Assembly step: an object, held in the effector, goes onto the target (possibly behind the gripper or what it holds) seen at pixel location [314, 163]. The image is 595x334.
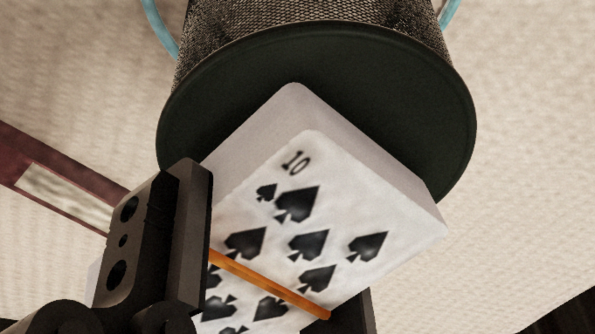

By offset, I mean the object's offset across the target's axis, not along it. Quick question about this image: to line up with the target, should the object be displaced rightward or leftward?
It should be displaced rightward.
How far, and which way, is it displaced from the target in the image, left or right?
18 mm left
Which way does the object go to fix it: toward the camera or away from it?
Toward the camera, 16 mm.
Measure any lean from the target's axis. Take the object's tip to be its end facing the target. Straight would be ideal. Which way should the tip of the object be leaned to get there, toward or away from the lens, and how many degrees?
Toward the lens, 6°
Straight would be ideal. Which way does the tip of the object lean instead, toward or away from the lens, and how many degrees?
Away from the lens, 6°
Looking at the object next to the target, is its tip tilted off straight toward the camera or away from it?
Its tip is tilted off away from the camera.
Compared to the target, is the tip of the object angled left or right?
Left.
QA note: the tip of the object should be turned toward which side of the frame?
Right
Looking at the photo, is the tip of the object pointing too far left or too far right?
It's pointing too far left.
